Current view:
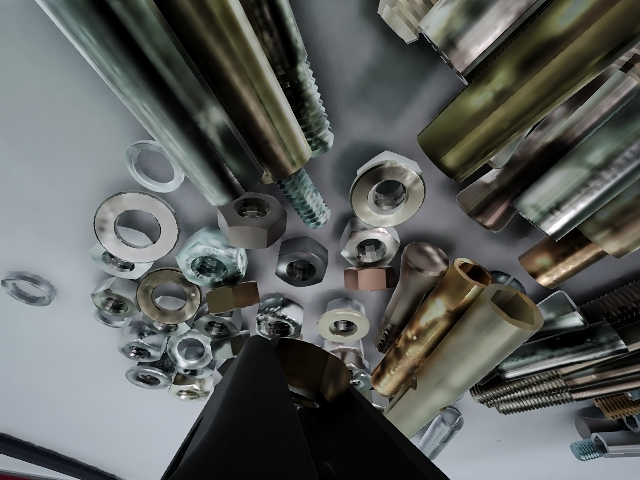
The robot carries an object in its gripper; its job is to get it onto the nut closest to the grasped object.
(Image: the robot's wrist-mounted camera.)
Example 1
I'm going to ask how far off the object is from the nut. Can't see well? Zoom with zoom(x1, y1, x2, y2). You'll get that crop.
zoom(150, 210, 410, 470)
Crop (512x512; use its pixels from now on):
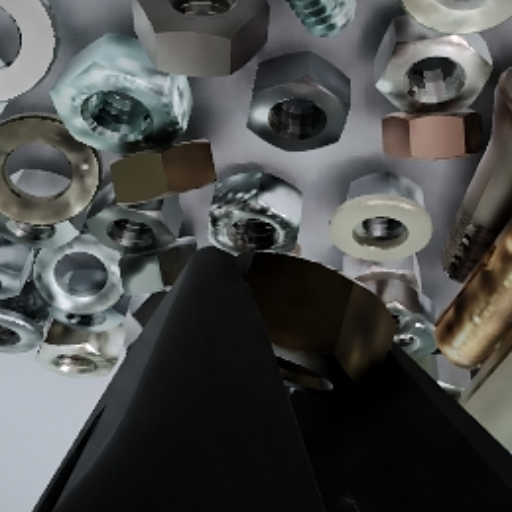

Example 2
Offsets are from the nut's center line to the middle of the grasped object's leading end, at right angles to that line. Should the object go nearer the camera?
No

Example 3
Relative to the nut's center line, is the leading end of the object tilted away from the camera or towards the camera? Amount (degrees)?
Towards, 12°

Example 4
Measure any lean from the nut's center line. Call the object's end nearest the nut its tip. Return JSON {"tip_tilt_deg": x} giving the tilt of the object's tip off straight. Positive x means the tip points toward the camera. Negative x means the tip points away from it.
{"tip_tilt_deg": 12}

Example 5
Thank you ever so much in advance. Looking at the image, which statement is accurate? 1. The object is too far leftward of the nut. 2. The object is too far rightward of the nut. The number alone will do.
2
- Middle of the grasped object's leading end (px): [309, 286]
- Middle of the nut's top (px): [297, 119]
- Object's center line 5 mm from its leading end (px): [291, 342]
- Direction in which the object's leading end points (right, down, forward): [0.29, -0.73, 0.62]
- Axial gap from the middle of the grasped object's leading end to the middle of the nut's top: 24.4 mm
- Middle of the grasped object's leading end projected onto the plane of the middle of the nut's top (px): [317, 104]
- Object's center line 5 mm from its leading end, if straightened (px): [306, 341]
